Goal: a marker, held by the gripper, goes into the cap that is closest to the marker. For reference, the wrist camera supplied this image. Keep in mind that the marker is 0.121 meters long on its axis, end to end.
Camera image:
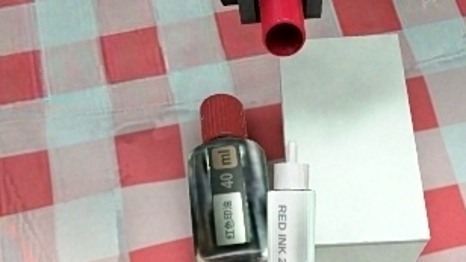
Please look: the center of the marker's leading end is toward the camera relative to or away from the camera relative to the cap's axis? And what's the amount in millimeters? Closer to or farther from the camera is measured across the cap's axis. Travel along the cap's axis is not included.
toward, 0.1 mm
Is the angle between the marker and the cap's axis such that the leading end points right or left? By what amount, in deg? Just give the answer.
right, 6°
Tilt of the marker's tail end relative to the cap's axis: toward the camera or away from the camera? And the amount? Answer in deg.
away, 28°
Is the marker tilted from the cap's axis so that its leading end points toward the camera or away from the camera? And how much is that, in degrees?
toward, 28°
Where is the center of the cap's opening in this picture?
(284, 40)
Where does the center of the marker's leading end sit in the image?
(292, 140)
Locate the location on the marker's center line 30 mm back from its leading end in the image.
(291, 243)
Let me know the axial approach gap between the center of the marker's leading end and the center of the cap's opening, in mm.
36.8 mm
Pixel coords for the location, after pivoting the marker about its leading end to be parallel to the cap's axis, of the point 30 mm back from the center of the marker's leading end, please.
(300, 232)
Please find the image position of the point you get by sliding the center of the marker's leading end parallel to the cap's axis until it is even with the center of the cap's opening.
(282, 39)
